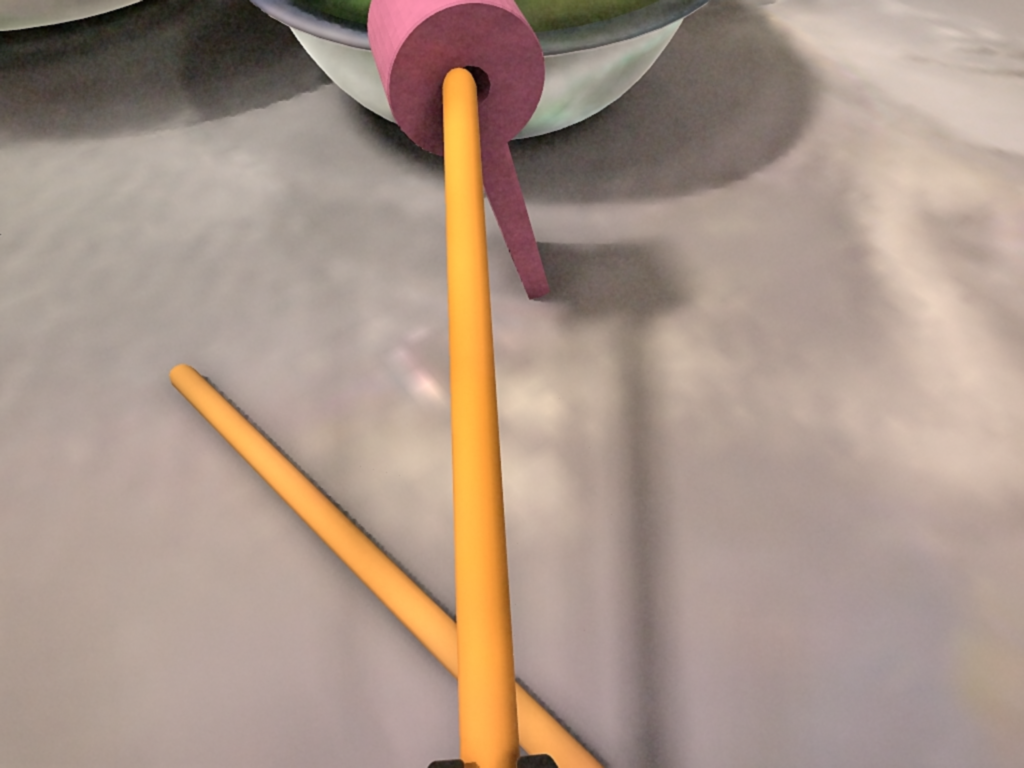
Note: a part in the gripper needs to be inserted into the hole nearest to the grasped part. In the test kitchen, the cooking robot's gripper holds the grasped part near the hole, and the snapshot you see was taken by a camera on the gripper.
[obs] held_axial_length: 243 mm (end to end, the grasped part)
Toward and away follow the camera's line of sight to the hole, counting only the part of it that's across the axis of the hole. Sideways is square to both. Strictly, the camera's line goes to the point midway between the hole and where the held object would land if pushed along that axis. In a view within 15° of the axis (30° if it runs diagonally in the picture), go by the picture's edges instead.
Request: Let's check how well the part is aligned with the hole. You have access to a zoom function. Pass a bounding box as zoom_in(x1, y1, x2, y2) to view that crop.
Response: zoom_in(360, 0, 540, 180)
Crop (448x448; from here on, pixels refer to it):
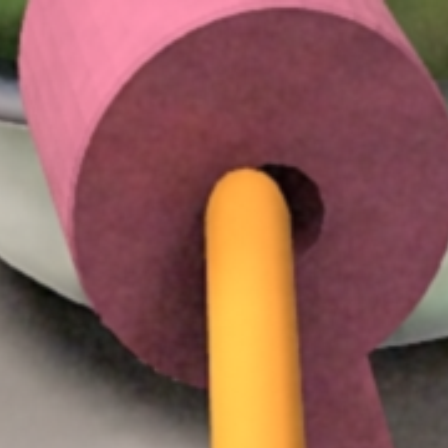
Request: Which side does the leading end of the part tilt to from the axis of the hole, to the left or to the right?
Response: Right
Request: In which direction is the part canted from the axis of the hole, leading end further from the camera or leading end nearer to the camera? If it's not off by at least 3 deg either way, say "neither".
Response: Nearer
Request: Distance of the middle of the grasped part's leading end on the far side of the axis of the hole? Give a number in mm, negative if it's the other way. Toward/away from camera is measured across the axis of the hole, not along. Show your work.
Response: Leading end at (246, 196), hole at (270, 218)
Gap along the axis ≈ 1.7 mm
Pushed straight in, it lands at (241, 185)
Its miss has a component of 42.9 px nearer to the camera
Scale that way ≈ 11.75 px/mm
Offset = 42.9 / 11.75 = 3.7 mm
Final answer: -3.7
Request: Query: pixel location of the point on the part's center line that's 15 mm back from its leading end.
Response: (253, 343)
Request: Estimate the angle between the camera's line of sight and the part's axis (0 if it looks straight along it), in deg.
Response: 41
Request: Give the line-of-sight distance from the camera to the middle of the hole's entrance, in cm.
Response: 14.4 cm
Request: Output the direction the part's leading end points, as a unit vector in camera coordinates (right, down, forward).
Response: [-0.07, -0.92, 0.40]
